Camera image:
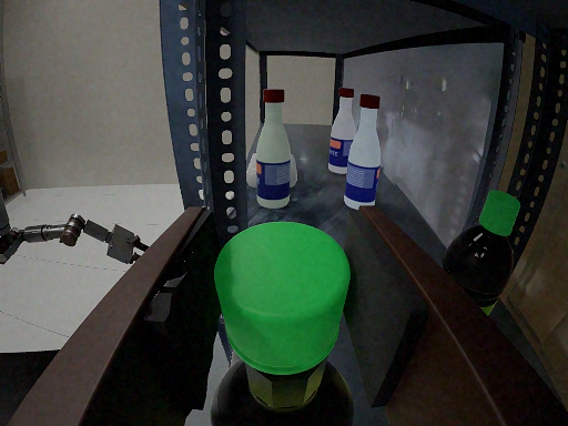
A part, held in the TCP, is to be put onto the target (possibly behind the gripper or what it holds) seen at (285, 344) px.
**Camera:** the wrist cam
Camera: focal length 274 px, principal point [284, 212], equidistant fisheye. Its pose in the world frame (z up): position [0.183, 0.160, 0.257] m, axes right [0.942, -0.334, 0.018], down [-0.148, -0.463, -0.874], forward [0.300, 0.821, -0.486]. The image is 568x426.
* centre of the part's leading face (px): [282, 324]
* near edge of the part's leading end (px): [280, 375]
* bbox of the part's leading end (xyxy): [227, 282, 337, 375]
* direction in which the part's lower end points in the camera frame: [0.00, 0.81, 0.59]
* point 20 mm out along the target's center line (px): [286, 297]
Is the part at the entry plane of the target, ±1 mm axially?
no
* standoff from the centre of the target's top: 6.7 mm
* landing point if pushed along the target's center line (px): [282, 337]
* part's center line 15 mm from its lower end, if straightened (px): [283, 285]
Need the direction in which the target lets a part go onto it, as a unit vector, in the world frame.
[0.00, 0.00, -1.00]
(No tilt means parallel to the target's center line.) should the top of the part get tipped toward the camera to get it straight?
no
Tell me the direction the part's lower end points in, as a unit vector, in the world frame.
[0.06, 0.10, -0.99]
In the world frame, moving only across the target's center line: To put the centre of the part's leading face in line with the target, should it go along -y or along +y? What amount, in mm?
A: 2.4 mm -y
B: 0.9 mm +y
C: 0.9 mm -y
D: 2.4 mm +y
A
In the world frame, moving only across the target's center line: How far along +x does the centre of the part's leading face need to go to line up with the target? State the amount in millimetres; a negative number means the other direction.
0.0
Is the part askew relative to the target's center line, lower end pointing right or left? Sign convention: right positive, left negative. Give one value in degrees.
1
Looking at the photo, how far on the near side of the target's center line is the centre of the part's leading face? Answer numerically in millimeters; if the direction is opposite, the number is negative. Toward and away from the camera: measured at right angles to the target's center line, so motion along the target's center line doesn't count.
-2.3
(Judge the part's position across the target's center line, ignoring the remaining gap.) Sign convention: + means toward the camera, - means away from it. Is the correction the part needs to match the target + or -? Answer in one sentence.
The correction is +.
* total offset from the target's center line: 2.4 mm
